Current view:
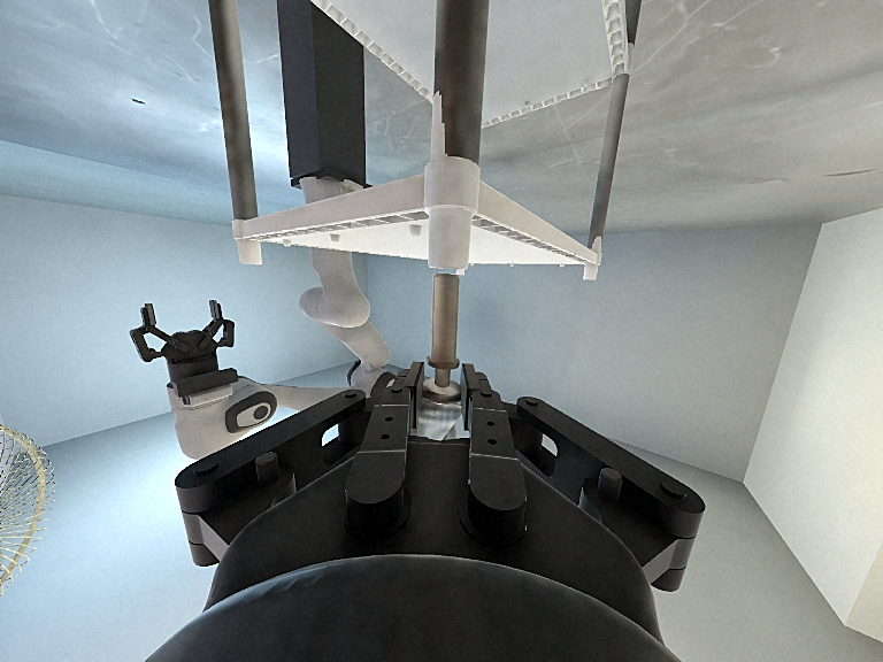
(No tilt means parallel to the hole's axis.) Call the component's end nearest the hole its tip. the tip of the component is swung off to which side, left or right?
right

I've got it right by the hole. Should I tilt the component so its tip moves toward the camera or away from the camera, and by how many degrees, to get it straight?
Tip away from the camera, 6°

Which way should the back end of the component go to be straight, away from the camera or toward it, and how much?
Toward the camera, 6 degrees.

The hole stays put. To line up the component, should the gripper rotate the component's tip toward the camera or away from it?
Rotate the tip 6° away from the camera.
